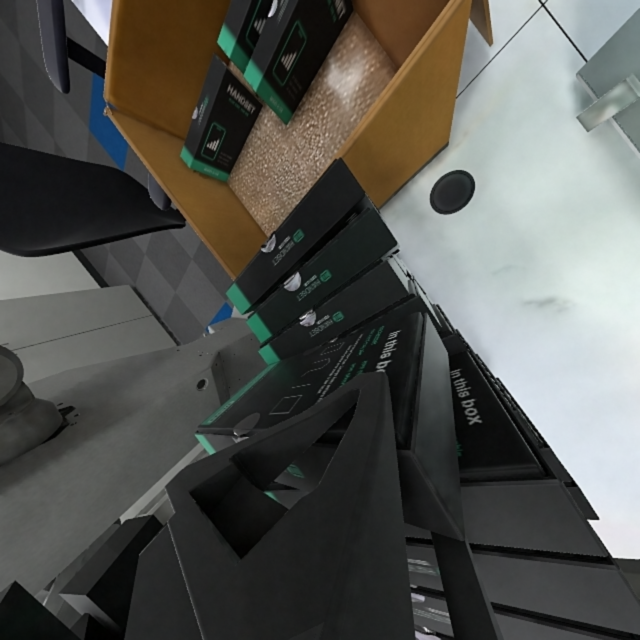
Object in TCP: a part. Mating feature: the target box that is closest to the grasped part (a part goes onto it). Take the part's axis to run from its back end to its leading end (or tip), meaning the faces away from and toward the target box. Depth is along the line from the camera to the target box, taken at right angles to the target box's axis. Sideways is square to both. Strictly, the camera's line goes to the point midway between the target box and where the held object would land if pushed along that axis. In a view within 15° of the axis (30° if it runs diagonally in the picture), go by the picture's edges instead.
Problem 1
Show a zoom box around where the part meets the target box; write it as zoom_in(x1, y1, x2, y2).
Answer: zoom_in(160, 160, 510, 510)
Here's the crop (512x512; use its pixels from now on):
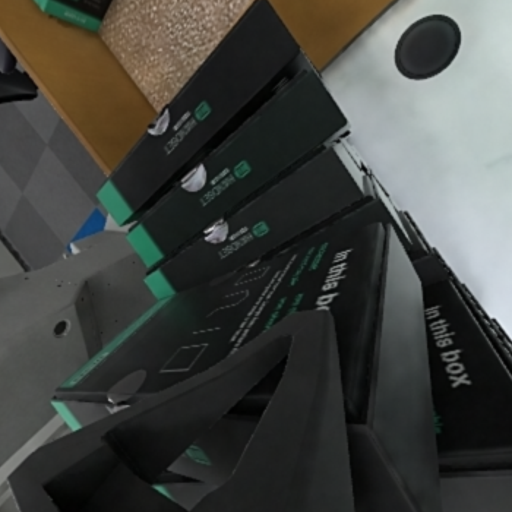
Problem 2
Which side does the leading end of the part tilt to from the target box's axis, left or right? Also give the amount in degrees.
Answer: 2.3° right
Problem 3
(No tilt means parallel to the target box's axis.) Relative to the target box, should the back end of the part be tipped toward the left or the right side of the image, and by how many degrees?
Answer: Toward the right side, 2.3 degrees
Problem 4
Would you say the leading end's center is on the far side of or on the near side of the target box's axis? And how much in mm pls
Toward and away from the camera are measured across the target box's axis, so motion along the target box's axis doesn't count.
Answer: 2 mm to the near side
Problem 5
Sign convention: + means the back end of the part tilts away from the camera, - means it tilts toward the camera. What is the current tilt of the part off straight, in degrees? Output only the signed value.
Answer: +8.7
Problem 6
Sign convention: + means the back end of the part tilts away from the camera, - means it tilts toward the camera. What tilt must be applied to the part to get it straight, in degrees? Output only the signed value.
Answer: -8.7
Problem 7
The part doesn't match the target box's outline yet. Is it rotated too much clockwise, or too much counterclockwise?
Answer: It's rotated too much clockwise.
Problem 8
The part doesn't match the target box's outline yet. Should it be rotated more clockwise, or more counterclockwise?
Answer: It should be rotated more counterclockwise.
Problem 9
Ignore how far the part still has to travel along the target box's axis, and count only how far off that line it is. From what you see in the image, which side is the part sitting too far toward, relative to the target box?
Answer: The left
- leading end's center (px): [253, 291]
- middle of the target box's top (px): [265, 287]
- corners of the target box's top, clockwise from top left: [171, 311], [379, 195], [415, 248], [195, 344]
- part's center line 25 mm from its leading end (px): [237, 313]
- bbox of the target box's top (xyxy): [171, 195, 415, 344]
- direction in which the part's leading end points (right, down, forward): [0.47, -0.41, 0.78]
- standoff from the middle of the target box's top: 16 mm
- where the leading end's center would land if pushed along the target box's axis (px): [260, 281]
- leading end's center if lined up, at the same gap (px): [259, 298]
